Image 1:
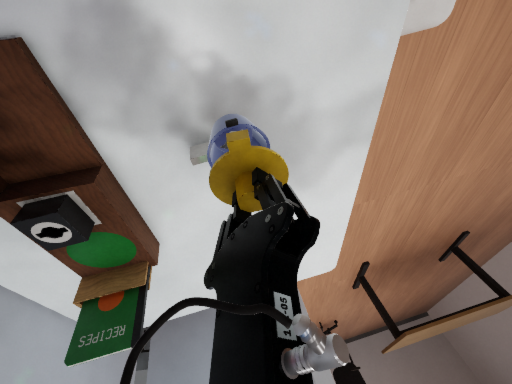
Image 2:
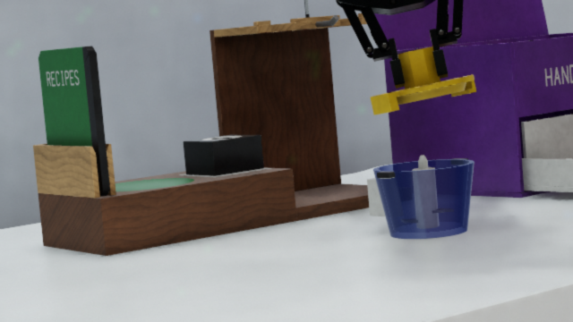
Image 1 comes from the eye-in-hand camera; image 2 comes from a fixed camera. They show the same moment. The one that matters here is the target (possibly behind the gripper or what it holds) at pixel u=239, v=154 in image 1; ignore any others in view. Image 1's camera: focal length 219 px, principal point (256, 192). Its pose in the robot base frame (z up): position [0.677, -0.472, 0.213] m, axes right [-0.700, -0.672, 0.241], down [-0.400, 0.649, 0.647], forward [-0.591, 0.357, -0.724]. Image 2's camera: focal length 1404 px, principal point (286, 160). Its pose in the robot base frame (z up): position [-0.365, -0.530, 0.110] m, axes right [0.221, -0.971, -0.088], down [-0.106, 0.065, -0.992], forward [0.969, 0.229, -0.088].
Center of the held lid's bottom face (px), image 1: (248, 172)
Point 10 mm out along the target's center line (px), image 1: (241, 159)
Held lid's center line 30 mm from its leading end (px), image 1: (252, 196)
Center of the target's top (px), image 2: (423, 165)
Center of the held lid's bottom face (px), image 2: (426, 103)
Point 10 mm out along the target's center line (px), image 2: (422, 150)
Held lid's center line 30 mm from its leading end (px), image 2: (417, 59)
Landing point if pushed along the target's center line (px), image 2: (431, 164)
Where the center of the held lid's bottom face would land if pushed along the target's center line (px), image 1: (239, 149)
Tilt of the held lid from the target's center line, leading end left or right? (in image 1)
Right
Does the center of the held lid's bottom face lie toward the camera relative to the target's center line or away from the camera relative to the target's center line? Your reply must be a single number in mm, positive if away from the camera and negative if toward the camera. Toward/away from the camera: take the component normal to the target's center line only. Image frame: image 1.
-6.2
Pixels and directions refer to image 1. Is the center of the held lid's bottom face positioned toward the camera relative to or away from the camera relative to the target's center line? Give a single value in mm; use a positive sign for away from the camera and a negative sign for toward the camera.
-6.2
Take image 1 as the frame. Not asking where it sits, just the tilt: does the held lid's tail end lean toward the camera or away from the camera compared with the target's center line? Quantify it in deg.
Away, 3 degrees
